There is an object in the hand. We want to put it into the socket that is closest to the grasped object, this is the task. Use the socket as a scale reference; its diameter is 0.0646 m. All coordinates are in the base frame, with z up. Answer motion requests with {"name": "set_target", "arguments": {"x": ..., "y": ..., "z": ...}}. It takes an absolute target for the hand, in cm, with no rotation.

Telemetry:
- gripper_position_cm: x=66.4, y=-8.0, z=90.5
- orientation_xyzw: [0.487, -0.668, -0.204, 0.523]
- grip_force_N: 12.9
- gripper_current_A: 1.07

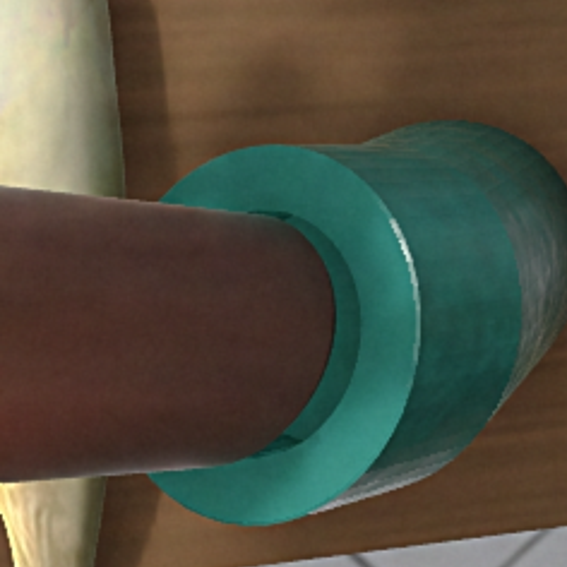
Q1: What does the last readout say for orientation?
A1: [0.487, -0.668, -0.204, 0.523]
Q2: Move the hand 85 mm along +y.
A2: {"name": "set_target", "arguments": {"x": 66.4, "y": 0.5, "z": 90.5}}
